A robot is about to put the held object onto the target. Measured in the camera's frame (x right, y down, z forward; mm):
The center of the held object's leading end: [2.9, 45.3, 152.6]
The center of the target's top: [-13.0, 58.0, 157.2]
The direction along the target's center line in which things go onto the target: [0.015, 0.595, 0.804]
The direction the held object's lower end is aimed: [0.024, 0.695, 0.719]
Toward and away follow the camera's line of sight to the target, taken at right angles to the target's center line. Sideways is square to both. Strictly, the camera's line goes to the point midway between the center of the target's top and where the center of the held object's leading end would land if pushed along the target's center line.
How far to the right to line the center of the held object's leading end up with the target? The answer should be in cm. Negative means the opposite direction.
-1.70
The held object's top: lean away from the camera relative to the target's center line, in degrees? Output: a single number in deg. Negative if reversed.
8
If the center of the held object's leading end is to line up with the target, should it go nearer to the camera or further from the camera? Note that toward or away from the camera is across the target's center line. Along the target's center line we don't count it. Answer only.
nearer
